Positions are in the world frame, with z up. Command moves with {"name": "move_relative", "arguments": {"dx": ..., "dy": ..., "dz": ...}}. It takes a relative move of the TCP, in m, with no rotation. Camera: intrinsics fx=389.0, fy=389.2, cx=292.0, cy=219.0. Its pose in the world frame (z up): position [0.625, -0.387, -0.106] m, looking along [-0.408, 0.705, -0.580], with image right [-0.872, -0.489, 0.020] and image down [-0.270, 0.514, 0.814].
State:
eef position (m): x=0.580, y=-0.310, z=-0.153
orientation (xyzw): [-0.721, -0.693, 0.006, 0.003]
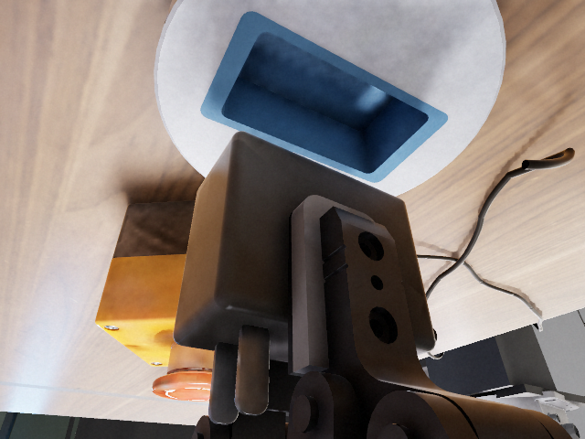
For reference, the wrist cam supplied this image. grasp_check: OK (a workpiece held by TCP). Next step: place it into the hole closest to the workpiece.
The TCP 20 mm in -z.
{"name": "move_relative", "arguments": {"dx": 0.000, "dy": 0.000, "dz": -0.020}}

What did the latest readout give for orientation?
[-0.721, -0.693, 0.006, 0.003]

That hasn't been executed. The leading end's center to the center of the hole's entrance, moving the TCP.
{"name": "move_relative", "arguments": {"dx": -0.001, "dy": -0.014, "dz": -0.021}}
